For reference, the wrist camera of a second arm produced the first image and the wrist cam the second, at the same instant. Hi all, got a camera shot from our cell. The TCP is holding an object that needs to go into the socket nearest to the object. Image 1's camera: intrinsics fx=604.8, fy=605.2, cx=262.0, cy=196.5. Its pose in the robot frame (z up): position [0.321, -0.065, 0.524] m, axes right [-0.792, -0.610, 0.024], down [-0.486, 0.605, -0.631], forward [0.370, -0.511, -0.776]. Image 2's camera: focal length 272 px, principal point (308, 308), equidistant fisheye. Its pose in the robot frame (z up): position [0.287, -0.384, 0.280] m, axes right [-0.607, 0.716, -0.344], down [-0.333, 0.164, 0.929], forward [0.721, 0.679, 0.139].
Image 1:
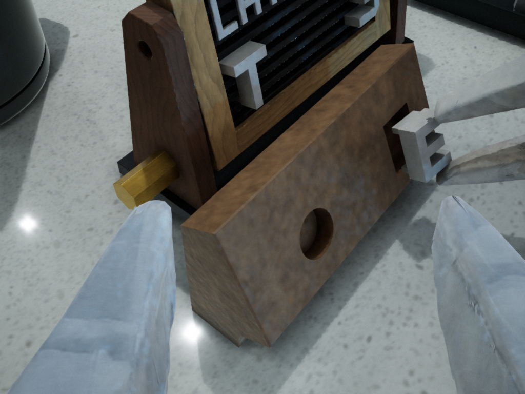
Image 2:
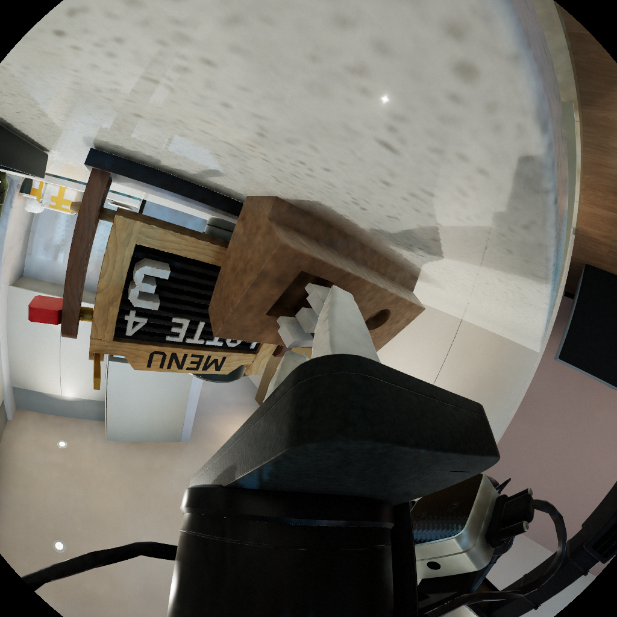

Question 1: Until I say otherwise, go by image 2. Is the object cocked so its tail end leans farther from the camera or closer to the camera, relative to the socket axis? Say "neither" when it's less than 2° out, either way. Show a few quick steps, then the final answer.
Leading end at (303, 303)
10 mm back along its center line: (312, 318)
If it were straight, that would be at (310, 318)
The difference has a component of 1.3 px farther from the camera
At about 1.08 px/mm, that's 1.3 / 1.08 = 1.2 mm
Its tail end leans asin(1.2 / 10) = 7° that way, so its leading end points closer to the camera
=> farther
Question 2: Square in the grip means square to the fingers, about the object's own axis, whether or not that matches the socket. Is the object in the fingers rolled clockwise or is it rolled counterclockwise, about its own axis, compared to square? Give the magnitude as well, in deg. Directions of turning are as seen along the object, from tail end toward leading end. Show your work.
Across its leading end, its midline runs from (288, 320) to (320, 285)
Square in the fingers, that would run from (290, 320) to (317, 284)
So it's rolled about 9° clockwise
=> 9° clockwise
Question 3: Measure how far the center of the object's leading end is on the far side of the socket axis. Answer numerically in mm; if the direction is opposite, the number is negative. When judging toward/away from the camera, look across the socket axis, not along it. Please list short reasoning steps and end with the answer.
Image 2: leading end at (303, 303), socket at (299, 298)
Image 1: leading end at (407, 141), socket at (402, 140)
Let g be the gap along the axis, d the offset away from image 2's camera, and s the offset to the right in image 2
s ≈ 0.4 mm
In image 2 it looks 3.2 mm out along the axis: 0.79 g + 0.61 d = 3.2
In image 1 it looks 2.8 mm out along the axis: 0.85 g - 0.52 d + 0.01 s = 2.8
Solving: g = 3.6 mm, d = 0.6 mm
=> 0.6
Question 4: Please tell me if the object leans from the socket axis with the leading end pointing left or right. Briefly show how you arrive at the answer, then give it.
Leading end at (303, 303)
10 mm back along its center line: (312, 318)
If it were straight, that would be at (310, 318)
The difference has a component of 1.9 px right
At about 2.0 px/mm, that's 1.9 / 2.0 = 1.0 mm
Its tail end leans asin(1.0 / 10) = 6° that way, so its leading end points left
=> left
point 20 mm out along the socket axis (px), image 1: (436, 143)
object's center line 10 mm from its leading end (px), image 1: (423, 144)
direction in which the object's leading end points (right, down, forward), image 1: [-0.61, -0.23, 0.76]
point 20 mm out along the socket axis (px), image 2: (314, 328)
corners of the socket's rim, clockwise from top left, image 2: (301, 270), (334, 282), (298, 321), (265, 314)
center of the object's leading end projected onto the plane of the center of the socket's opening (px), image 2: (300, 298)
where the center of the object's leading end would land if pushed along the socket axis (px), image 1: (401, 141)
